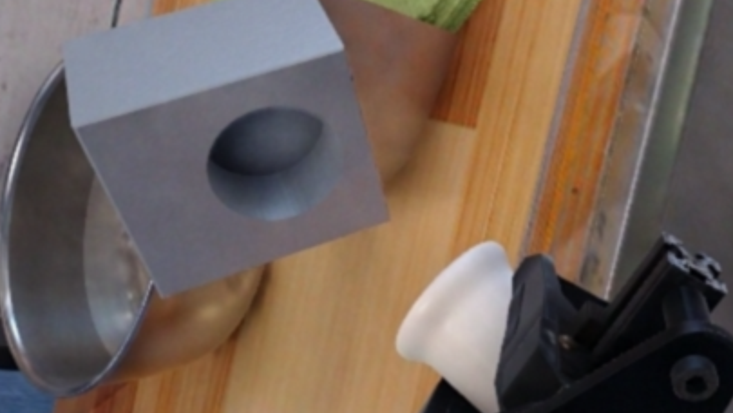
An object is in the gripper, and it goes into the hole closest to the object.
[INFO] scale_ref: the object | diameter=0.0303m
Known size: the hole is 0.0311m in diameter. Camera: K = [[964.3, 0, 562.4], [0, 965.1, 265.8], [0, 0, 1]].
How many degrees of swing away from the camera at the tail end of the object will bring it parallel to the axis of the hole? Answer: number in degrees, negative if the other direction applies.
-28

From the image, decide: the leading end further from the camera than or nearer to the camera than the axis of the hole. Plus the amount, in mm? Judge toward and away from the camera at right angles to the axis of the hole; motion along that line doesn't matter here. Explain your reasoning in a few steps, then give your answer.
Leading end at (445, 295), hole at (276, 165)
Gap along the axis ≈ 53.2 mm
Pushed straight in, it lands at (375, 160)
Its miss has a component of 32.9 px further from the camera
Scale that way ≈ 3.51 px/mm
Offset = 32.9 / 3.51 = 9.4 mm
So: 9.4 mm further
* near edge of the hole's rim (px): (250, 111)
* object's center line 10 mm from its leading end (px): (481, 326)
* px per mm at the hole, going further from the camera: 3.7
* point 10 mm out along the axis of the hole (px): (285, 188)
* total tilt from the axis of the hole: 35°
